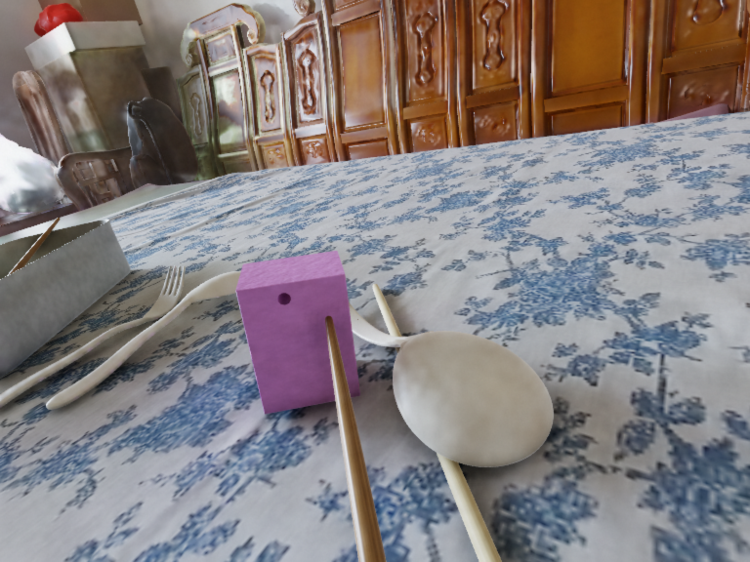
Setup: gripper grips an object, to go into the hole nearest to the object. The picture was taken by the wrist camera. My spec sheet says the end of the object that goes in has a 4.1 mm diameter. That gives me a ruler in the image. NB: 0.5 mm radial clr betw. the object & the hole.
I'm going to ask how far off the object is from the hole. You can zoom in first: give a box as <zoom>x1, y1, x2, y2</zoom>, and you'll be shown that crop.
<zoom>230, 250, 370, 390</zoom>
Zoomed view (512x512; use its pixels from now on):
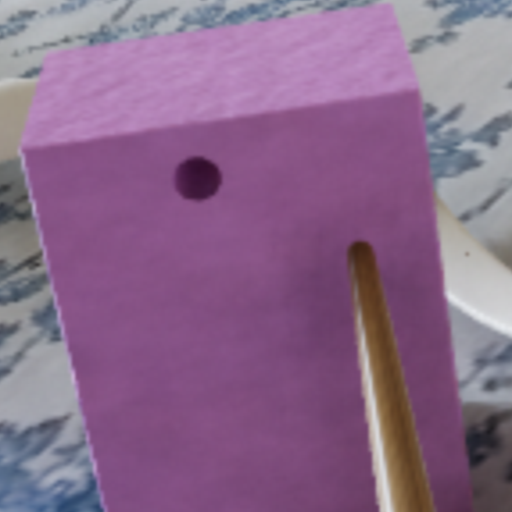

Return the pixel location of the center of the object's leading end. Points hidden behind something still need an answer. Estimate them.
[359, 248]

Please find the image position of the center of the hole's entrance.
[197, 179]

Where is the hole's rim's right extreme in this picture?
[221, 177]

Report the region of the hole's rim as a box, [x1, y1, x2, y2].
[172, 157, 221, 200]

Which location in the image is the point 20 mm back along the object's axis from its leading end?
[380, 362]

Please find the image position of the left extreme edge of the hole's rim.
[172, 181]

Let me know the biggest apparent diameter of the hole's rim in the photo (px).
49

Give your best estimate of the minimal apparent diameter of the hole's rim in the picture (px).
43

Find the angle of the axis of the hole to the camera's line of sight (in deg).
23

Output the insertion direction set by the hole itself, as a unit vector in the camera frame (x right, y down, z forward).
[-0.18, -0.36, 0.91]

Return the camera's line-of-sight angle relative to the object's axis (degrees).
35

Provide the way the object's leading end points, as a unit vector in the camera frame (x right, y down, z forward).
[-0.19, -0.50, 0.85]

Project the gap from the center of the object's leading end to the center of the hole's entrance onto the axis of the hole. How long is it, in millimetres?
3.1 mm

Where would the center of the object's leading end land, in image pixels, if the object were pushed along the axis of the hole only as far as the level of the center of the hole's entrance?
[357, 236]

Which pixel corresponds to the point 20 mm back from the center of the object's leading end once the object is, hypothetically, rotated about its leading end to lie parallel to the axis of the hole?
[376, 337]

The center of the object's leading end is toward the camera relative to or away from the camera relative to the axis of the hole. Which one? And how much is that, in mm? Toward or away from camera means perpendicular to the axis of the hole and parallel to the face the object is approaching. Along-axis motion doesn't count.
8.8 mm away

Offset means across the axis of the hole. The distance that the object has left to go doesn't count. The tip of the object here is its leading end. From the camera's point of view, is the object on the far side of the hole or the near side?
The far side

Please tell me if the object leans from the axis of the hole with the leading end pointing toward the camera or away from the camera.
toward

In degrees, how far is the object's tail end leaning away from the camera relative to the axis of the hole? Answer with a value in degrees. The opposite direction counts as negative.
9

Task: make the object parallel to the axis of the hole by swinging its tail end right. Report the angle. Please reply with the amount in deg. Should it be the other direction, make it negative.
-1
